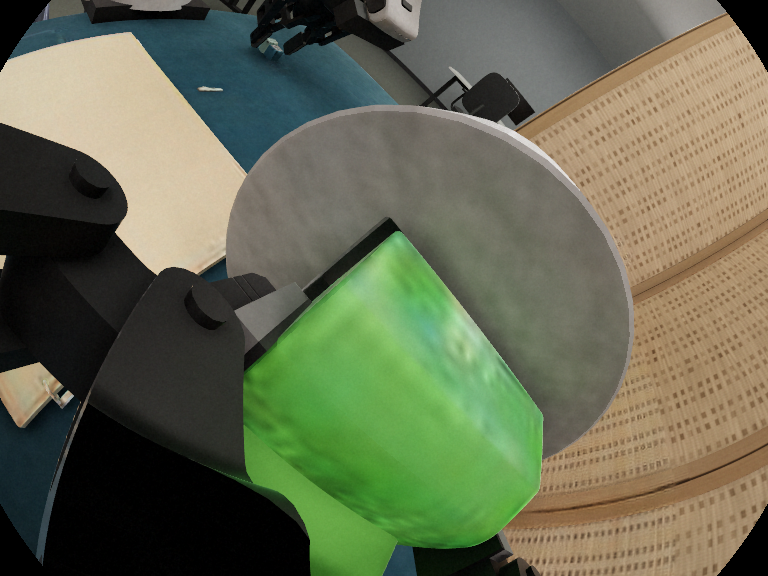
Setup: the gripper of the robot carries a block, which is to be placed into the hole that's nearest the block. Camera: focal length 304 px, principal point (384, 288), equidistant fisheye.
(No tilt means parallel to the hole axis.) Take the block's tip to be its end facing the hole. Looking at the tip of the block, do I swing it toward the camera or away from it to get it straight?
Toward

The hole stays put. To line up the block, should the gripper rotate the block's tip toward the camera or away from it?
Rotate the tip 3° toward the camera.

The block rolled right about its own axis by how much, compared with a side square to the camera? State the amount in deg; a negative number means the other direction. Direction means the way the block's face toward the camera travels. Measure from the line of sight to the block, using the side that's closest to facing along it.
30

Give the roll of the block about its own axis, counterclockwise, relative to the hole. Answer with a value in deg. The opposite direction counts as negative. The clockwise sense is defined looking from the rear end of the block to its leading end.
1

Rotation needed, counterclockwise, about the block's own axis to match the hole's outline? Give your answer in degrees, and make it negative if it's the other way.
-1

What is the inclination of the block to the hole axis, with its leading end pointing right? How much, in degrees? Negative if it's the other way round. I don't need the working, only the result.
-2

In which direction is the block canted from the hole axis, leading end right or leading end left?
Left

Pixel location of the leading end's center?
(395, 377)

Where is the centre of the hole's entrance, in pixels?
(386, 359)

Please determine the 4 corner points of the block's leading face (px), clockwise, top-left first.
(272, 336), (400, 227), (544, 414), (392, 452)

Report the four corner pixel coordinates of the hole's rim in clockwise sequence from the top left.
(273, 316), (388, 214), (529, 404), (385, 433)

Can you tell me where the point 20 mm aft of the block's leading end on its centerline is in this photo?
(367, 432)

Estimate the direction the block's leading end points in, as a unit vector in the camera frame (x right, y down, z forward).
[0.37, -0.46, 0.81]

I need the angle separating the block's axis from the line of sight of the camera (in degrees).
49

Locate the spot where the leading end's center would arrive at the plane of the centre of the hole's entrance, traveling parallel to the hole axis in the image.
(402, 366)
